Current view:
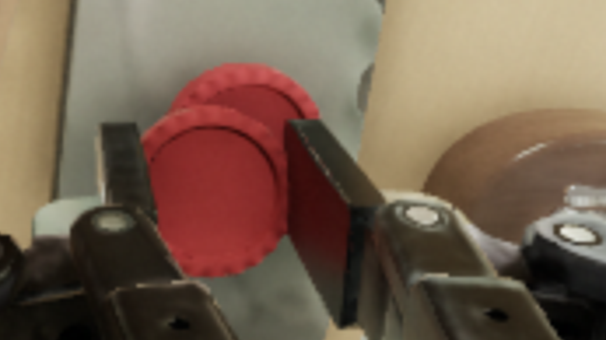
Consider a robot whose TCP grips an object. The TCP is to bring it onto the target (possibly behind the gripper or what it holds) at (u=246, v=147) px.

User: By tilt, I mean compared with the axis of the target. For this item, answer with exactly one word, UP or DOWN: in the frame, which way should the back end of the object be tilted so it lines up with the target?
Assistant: DOWN
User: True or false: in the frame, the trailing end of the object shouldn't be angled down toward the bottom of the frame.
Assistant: False
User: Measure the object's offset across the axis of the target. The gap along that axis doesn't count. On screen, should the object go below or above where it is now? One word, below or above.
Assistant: above
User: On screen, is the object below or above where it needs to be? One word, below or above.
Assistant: below
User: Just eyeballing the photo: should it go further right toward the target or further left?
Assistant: It should go further right.
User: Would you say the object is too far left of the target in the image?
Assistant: Yes
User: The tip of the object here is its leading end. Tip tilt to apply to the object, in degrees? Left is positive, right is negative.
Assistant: +5°
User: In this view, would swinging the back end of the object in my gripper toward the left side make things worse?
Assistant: Yes
